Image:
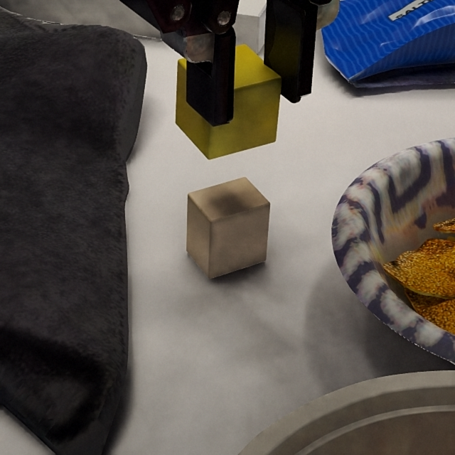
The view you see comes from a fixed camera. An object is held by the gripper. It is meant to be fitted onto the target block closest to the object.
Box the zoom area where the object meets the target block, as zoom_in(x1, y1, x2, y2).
zoom_in(140, 110, 330, 300)
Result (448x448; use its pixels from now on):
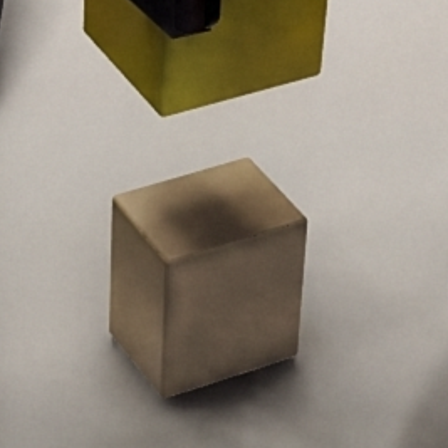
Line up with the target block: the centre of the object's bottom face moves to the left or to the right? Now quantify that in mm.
1.7 mm right
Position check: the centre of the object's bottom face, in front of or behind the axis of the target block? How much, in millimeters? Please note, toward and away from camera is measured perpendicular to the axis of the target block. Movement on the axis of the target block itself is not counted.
3.5 mm behind
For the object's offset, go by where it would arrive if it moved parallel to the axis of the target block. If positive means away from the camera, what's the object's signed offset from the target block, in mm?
+3.5 mm
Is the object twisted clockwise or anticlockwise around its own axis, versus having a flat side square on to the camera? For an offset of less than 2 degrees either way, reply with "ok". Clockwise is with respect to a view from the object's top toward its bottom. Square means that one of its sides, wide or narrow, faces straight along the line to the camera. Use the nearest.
anticlockwise
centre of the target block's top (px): [209, 206]
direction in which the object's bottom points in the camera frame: [-0.03, 0.80, 0.60]
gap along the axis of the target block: 27.8 mm
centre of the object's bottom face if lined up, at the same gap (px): [211, 65]
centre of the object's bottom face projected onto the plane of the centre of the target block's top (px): [199, 194]
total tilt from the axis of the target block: 1 degree
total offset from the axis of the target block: 3.9 mm
